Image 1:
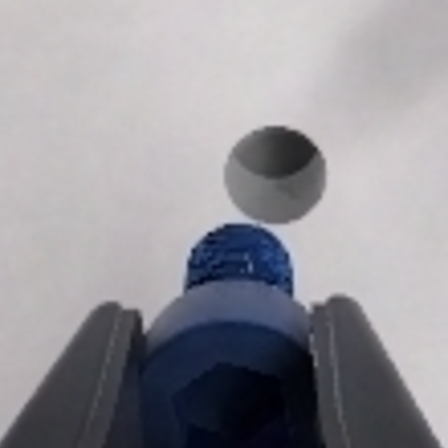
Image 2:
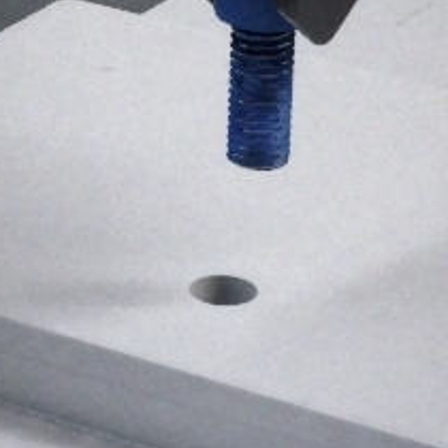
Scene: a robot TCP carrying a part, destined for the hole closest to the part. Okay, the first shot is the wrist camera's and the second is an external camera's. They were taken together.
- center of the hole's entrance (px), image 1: (275, 175)
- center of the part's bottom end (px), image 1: (239, 270)
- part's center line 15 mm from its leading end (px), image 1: (234, 341)
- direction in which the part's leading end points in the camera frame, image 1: [-0.01, -0.22, 0.98]
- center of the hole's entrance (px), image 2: (223, 289)
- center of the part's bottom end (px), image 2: (257, 158)
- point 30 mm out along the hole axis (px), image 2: (234, 79)
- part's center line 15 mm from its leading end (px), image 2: (263, 51)
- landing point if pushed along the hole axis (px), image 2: (250, 292)
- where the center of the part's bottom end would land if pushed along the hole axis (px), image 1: (241, 196)
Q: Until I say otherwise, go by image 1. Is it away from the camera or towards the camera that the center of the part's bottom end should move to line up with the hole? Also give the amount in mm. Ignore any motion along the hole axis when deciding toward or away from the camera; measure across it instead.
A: 2 mm towards
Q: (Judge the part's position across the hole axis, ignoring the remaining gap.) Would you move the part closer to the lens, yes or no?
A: Yes
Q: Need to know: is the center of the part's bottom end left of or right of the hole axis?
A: left
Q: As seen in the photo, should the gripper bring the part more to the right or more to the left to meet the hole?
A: It should bring it more to the right.
